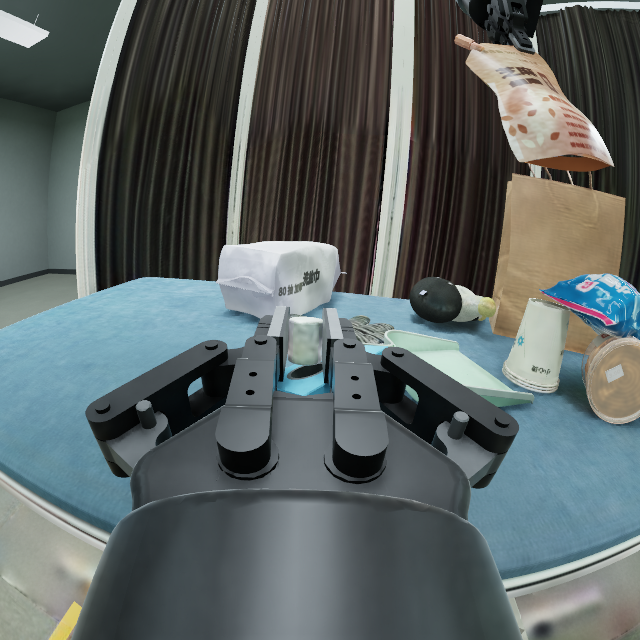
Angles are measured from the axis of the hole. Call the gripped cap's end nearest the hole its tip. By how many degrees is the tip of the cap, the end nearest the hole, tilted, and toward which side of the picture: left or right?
18° to the left
